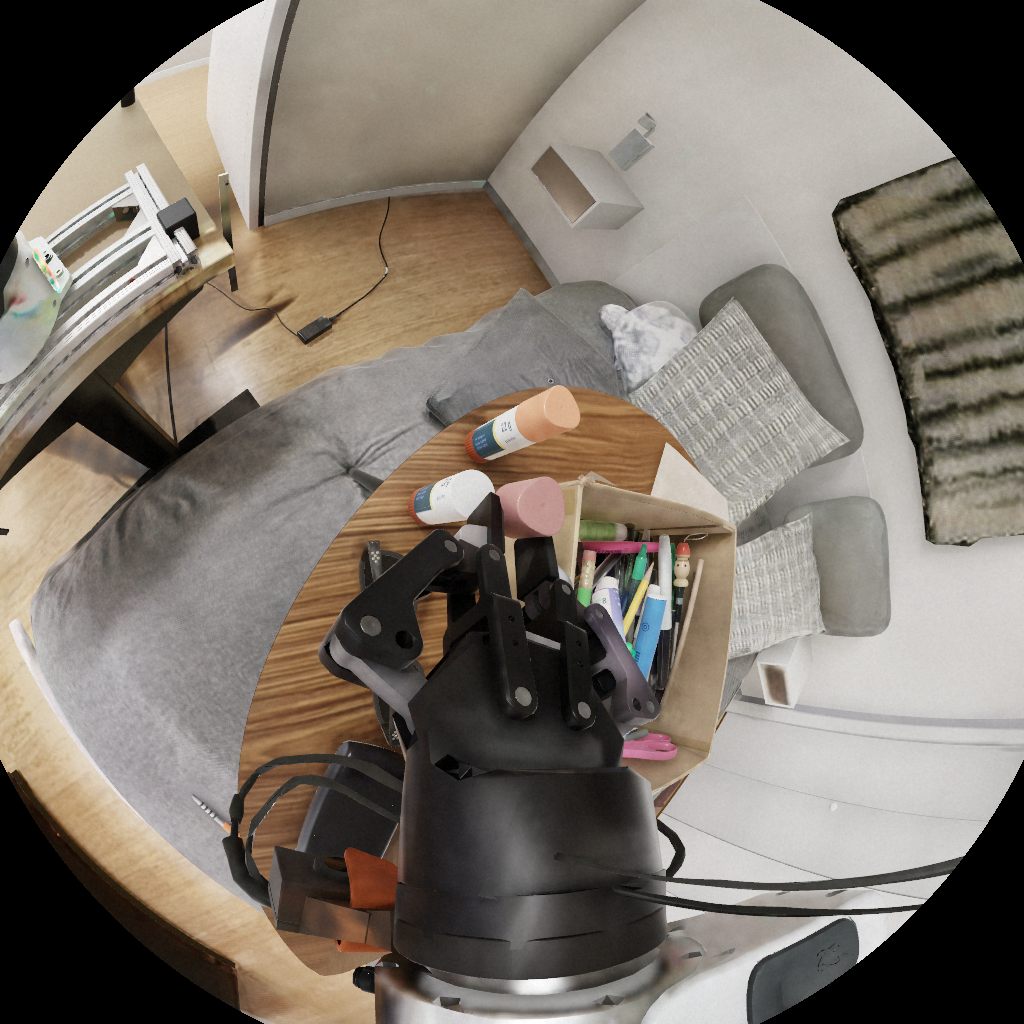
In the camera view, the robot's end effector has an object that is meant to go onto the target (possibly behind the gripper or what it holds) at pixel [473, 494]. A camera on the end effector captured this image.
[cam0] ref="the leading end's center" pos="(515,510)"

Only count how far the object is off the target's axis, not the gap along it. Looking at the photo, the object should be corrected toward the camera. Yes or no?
Yes

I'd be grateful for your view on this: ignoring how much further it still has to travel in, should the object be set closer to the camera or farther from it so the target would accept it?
closer

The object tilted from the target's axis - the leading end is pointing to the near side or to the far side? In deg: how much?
0°

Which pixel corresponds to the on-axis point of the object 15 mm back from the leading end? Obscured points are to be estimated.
(532,508)

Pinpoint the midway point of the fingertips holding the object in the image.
(508,521)

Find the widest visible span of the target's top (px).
50 px

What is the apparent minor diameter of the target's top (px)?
44 px

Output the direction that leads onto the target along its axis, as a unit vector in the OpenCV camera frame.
[-0.53, 0.07, 0.85]

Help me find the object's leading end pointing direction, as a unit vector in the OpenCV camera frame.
[-0.52, 0.08, 0.85]

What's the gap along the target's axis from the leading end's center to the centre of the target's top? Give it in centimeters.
2.50 cm

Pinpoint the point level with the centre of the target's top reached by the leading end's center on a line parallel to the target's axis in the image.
(490,514)

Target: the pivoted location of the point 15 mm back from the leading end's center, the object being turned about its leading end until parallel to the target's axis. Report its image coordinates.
(532,508)
